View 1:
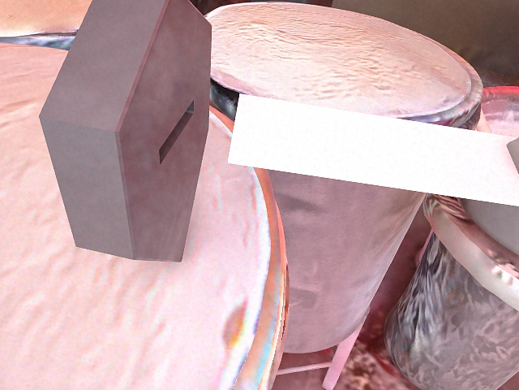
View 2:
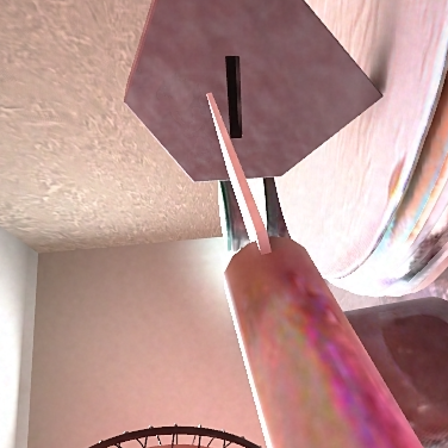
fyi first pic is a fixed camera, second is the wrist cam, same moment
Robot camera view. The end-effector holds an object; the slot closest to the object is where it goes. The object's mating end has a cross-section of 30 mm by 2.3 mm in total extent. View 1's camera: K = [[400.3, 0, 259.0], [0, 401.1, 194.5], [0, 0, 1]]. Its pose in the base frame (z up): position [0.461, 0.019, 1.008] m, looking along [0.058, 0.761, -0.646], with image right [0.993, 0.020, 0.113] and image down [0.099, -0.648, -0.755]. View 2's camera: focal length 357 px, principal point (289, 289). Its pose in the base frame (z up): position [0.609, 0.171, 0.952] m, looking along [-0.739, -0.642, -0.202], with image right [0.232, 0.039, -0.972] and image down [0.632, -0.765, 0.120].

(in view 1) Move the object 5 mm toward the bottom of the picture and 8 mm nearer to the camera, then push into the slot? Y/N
No. That move goes the wrong way. Swing the object's tail end 8° nearer to the camera, pivoting on its leading end. Twist it 10° clockwise, as seen from its tail end. Move the object 5 mm toward the bottom of the picture and 8 mm further from the camera. Then slide it straight in.
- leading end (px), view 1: (234, 125)
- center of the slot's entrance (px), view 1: (178, 129)
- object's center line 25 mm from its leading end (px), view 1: (313, 139)
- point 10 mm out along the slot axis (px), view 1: (207, 135)
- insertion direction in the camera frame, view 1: [-0.98, -0.21, 0.07]
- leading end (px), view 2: (220, 133)
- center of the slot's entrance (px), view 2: (234, 100)
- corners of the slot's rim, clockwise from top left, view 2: (225, 55), (239, 55), (242, 137), (230, 138)
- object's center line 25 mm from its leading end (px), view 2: (229, 158)
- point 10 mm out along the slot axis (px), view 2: (237, 110)
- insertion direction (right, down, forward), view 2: [-0.22, -0.75, 0.62]
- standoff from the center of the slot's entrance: 20 mm
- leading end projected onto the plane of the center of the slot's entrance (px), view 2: (215, 111)
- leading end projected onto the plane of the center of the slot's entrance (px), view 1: (172, 113)
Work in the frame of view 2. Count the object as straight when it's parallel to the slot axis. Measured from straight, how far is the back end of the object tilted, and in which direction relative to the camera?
7°, toward the camera
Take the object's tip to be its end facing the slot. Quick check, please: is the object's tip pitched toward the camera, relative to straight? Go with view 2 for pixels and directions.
No
